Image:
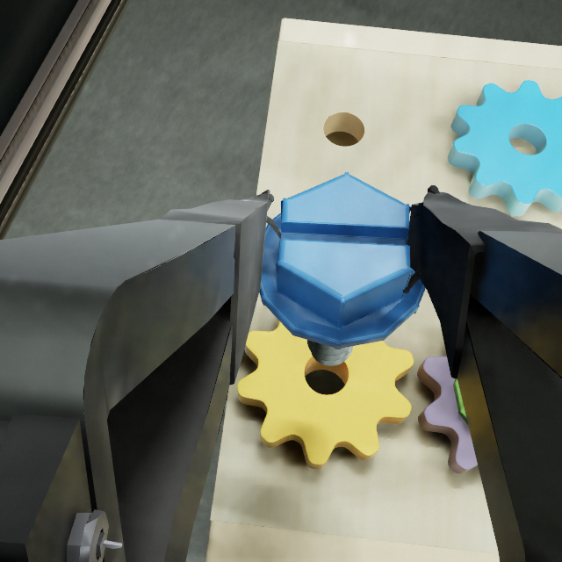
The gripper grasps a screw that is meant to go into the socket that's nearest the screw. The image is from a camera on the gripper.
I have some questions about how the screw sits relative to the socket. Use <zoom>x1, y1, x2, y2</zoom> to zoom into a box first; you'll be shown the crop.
<zoom>210, 260, 420, 470</zoom>
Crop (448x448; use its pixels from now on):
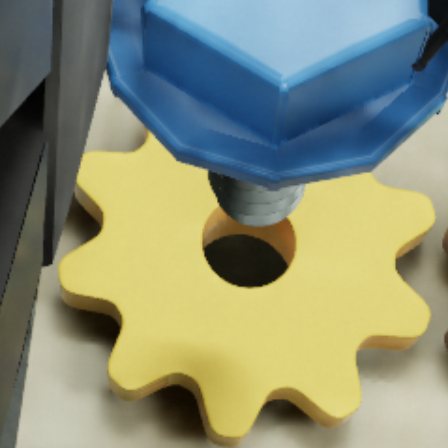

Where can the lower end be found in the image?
[258, 186]

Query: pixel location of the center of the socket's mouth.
[248, 241]

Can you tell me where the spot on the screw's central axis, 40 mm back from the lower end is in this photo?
[280, 40]

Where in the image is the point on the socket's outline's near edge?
[235, 285]

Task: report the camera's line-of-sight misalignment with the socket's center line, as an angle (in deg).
17 degrees

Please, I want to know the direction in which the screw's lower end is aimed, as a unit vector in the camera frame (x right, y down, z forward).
[0.02, 0.43, 0.90]

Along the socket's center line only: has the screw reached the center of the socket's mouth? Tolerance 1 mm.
no

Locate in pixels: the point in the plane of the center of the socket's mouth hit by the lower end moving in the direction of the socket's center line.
[236, 261]

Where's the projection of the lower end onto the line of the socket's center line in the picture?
[273, 162]

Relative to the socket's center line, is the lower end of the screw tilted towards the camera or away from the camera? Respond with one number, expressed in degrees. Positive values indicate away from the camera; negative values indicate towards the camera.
-1

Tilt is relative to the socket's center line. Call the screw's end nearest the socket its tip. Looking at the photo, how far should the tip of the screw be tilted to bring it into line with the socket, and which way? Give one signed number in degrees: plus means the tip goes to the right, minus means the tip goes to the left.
-3°

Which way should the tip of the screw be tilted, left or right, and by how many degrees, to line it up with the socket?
Left, 3 degrees

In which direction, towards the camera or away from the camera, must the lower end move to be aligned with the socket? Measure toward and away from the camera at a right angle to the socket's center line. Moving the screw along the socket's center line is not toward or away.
away

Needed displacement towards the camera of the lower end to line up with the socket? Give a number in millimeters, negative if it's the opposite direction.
-3.4

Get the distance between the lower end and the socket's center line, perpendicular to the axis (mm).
3.5 mm

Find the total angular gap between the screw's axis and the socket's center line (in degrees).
3 degrees
